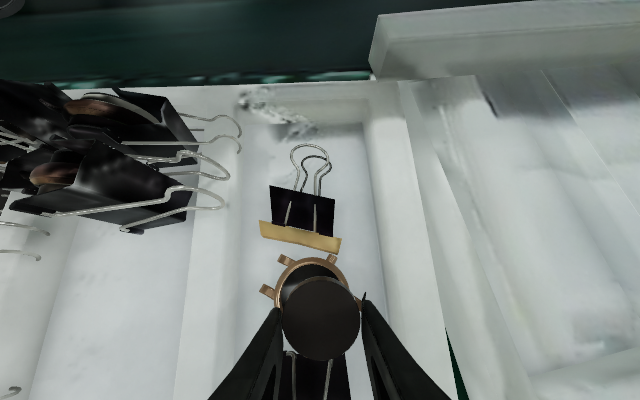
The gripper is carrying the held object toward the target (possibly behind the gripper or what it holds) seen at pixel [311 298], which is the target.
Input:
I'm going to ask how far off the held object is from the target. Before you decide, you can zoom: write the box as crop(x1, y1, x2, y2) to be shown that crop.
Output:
crop(230, 210, 420, 400)
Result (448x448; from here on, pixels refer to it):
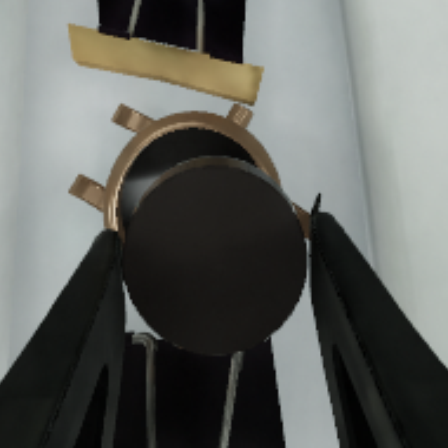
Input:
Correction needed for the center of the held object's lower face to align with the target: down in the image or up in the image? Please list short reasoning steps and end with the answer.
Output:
Leading end at (214, 241), target at (193, 207)
Gap along the axis ≈ 11.4 mm
Pushed straight on, it lands at (214, 230)
Its miss has a component of 22.2 px down in the image
Scale that way ≈ 4.96 px/mm
Offset = 22.2 / 4.96 = 4.5 mm
So: up
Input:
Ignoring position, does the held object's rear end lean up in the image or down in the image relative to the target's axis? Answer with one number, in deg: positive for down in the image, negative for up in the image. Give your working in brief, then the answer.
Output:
Leading end at (214, 241)
10 mm back along its center line: (214, 269)
If it were straight, that would be at (215, 254)
The difference has a component of 15.6 px down in the image
At about 6.31 px/mm, that's 15.6 / 6.31 = 2.5 mm
Its rear end leans asin(2.5 / 10) = 14° that way, so its leading end points up in the image
So: 14
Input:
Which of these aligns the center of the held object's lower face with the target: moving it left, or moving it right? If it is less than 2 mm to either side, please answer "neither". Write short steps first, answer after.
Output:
Leading end at (214, 241), target at (193, 207)
Gap along the axis ≈ 11.4 mm
Pushed straight on, it lands at (214, 230)
Its miss has a component of 21.5 px right
Scale that way ≈ 4.51 px/mm
Offset = 21.5 / 4.51 = 4.8 mm
So: left
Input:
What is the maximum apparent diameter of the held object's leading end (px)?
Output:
174 px
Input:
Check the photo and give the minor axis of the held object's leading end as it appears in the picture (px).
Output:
169 px
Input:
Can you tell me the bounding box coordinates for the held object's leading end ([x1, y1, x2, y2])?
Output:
[129, 155, 300, 329]
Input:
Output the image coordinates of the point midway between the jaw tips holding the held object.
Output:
(216, 242)
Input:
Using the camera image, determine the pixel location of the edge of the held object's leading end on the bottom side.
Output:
(215, 329)
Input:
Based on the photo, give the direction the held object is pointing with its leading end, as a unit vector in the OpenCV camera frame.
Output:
[0.01, 0.04, 1.00]
